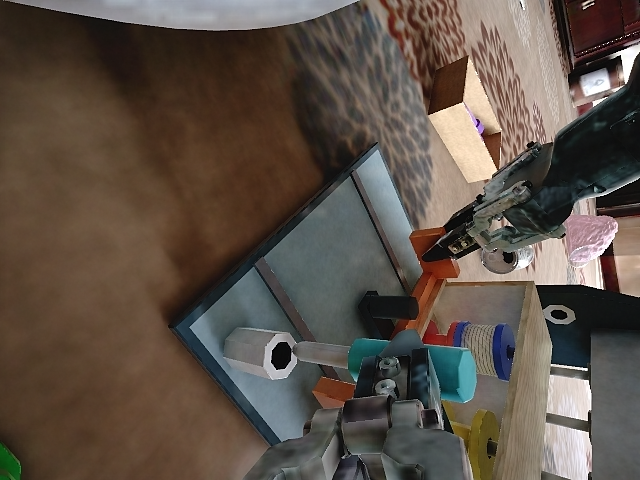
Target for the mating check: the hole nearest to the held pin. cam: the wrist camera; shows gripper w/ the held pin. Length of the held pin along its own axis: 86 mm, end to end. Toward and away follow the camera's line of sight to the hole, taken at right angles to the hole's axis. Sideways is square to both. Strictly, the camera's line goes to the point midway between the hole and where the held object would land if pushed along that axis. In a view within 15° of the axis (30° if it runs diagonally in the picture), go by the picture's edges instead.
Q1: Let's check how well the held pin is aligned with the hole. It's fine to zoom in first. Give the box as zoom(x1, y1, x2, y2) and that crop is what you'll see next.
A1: zoom(260, 290, 370, 400)
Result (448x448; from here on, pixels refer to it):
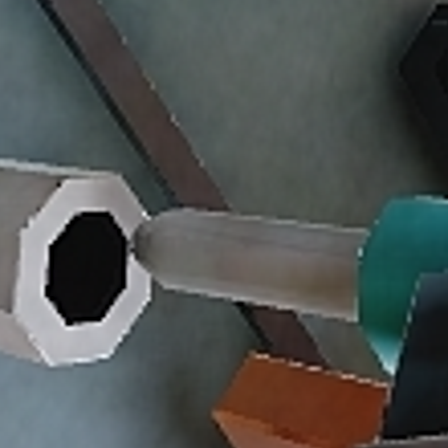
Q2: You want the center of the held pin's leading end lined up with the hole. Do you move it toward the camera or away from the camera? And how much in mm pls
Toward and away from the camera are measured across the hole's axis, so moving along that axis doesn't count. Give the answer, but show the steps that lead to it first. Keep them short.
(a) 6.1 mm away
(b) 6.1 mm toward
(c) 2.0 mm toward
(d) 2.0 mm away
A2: Leading end at (144, 243), hole at (88, 267)
Gap along the axis ≈ 2.7 mm
Pushed straight in, it lands at (130, 240)
Its miss has a component of 36.0 px away from the camera
Scale that way ≈ 5.91 px/mm
Offset = 36.0 / 5.91 = 6.1 mm
So: b
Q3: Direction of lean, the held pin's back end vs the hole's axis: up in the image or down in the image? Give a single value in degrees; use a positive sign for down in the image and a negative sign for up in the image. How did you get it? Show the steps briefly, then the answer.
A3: Leading end at (144, 243)
30 mm back along its center line: (328, 270)
If it were straight, that would be at (328, 275)
The difference has a component of 5.3 px up in the image
At about 9.51 px/mm, that's 5.3 / 9.51 = 0.6 mm
Its back end leans asin(0.6 / 30) = 1° that way, so its leading end points down in the image
So: -1
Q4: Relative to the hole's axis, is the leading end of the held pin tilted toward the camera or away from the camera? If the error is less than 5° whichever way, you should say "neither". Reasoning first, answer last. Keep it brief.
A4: Leading end at (144, 243)
30 mm back along its center line: (328, 270)
If it were straight, that would be at (328, 275)
The difference has a component of 0.1 px away from the camera
At about 5.72 px/mm, that's 0.1 / 5.72 = 0.0 mm
Its back end leans asin(0.0 / 30) = 0° that way
So: neither
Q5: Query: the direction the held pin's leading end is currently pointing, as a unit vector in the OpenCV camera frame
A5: [-0.73, 0.12, 0.67]
